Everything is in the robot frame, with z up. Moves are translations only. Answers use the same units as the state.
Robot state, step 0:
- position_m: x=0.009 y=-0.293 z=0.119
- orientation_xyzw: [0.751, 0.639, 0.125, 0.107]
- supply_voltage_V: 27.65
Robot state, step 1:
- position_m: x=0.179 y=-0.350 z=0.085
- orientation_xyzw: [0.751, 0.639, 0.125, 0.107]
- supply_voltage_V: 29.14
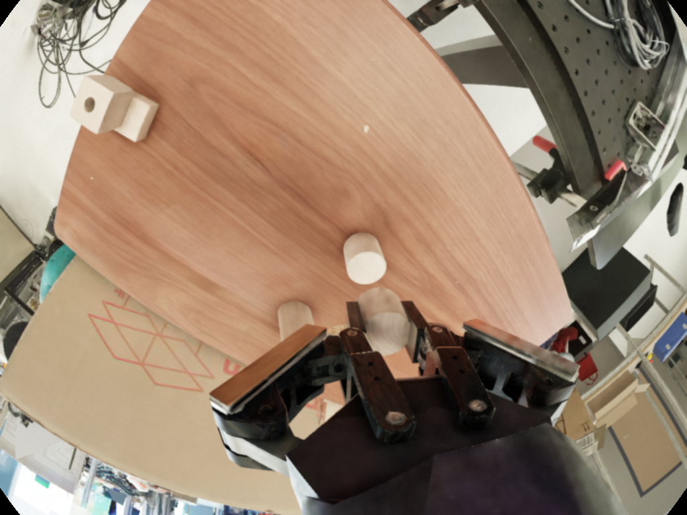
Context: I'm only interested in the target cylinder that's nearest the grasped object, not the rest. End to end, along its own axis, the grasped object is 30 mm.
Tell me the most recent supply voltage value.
29.14 V
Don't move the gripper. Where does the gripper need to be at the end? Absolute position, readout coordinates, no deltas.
x=0.179 y=-0.350 z=0.085
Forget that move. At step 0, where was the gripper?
x=0.009 y=-0.293 z=0.119
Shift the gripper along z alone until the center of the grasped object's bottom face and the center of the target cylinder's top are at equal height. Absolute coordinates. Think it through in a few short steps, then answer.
Now at x=0.179 y=-0.350 z=0.085
Move by x=0.000 y=0.000 z=-0.038
x: 0.179 + 0.000 = 0.179
y: -0.350 + 0.000 = -0.350
z: 0.085 - 0.038 = 0.047
=> x=0.179 y=-0.350 z=0.047
